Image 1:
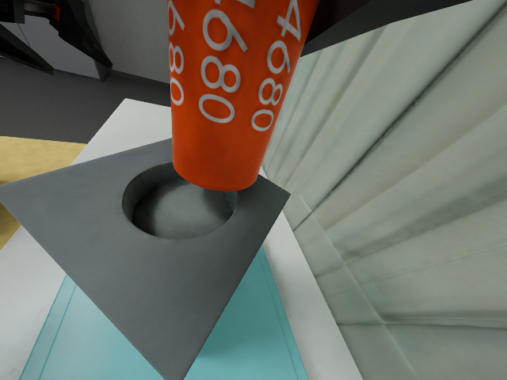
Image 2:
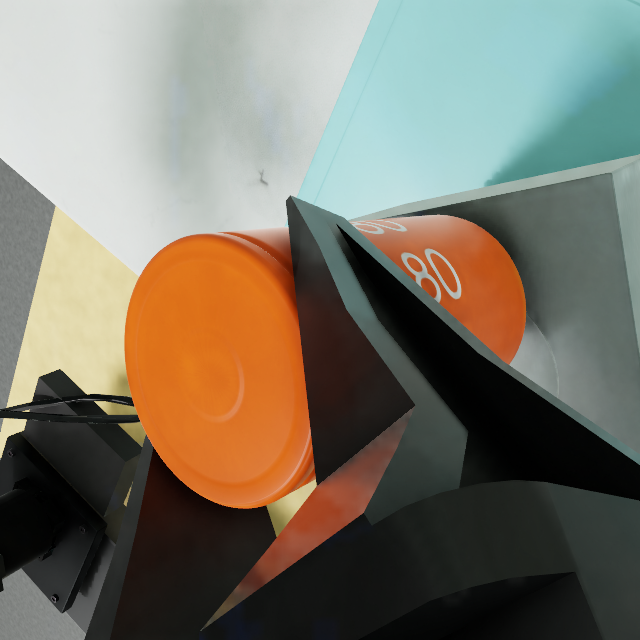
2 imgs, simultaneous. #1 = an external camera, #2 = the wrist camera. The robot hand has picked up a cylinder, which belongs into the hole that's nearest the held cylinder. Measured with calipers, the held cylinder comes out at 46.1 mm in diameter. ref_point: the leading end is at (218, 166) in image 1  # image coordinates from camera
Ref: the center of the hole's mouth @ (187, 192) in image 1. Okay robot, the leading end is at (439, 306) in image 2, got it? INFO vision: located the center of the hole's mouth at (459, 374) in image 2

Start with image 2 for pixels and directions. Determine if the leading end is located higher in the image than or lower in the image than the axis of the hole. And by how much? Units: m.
0.0204 m higher
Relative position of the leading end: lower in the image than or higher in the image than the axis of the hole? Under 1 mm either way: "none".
higher
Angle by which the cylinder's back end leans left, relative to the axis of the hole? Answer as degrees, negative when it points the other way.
6
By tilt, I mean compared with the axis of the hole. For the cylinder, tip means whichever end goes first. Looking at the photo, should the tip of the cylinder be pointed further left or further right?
It should be pointed further left.
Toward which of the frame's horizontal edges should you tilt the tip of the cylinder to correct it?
Toward the top edge
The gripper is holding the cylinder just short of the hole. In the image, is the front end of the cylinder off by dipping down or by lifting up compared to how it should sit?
down
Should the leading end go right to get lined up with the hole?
yes
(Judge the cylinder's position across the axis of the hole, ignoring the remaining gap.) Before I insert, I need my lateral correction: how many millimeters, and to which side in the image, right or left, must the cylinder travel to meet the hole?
4.2 mm, right
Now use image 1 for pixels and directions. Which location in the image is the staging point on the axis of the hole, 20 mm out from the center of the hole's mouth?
(188, 159)
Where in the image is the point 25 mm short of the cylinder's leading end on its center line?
(225, 121)
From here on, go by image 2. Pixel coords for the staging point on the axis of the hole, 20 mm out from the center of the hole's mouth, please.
(430, 401)
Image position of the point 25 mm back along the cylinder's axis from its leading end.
(386, 321)
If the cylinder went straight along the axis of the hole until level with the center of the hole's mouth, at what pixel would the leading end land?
(449, 299)
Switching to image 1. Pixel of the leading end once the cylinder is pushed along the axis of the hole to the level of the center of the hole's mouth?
(216, 175)
